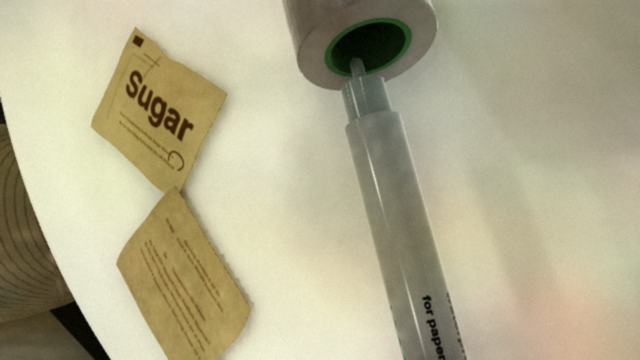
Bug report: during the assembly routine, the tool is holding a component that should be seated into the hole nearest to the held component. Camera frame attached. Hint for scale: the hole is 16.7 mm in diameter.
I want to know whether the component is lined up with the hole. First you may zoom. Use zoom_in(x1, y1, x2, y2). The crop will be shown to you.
zoom_in(190, 0, 520, 330)
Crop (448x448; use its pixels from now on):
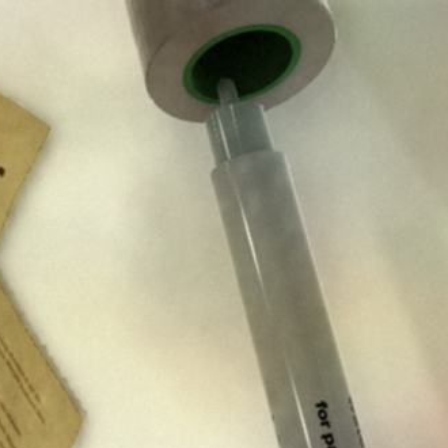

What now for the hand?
Tilt the component's back end 2° right and 6° towards the camera, pivoting on its leading end. Move the component 3.3 mm right. Then push it straight in.

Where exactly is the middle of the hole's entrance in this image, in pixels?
[241, 66]

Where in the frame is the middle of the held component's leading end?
[223, 79]

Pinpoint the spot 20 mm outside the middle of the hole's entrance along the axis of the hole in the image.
[277, 174]

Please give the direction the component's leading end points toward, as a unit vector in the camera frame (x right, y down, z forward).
[-0.21, -0.94, 0.28]

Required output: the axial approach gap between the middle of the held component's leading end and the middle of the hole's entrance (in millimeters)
2.1

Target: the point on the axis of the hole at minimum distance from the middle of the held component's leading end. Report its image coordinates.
[245, 77]

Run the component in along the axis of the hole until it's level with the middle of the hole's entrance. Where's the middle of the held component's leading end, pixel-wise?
[220, 68]
